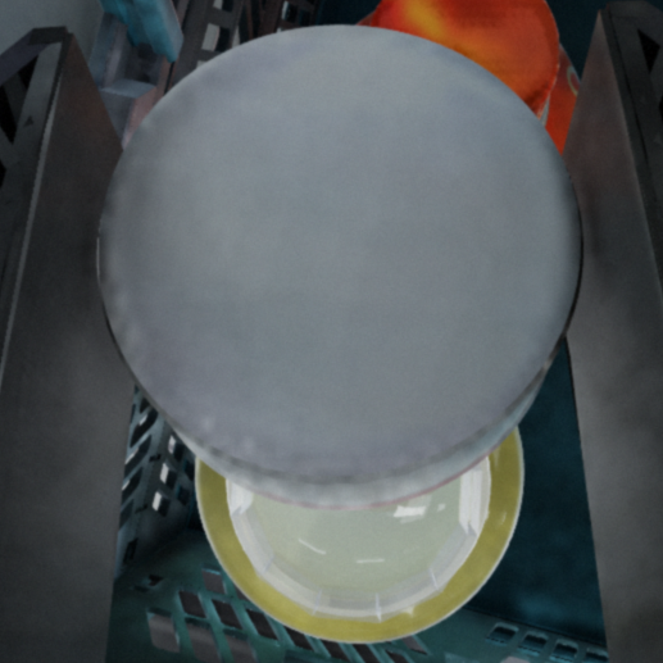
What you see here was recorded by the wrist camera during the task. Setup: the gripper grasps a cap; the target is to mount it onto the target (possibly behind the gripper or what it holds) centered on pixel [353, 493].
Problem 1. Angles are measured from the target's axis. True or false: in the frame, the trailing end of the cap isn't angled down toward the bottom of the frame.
True
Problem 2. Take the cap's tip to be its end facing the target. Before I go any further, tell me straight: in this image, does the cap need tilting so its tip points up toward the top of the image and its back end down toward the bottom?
Yes
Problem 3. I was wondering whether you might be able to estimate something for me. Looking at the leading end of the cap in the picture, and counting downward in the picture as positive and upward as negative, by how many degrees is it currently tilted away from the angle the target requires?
+16°
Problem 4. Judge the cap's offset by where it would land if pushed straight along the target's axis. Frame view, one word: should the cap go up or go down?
down
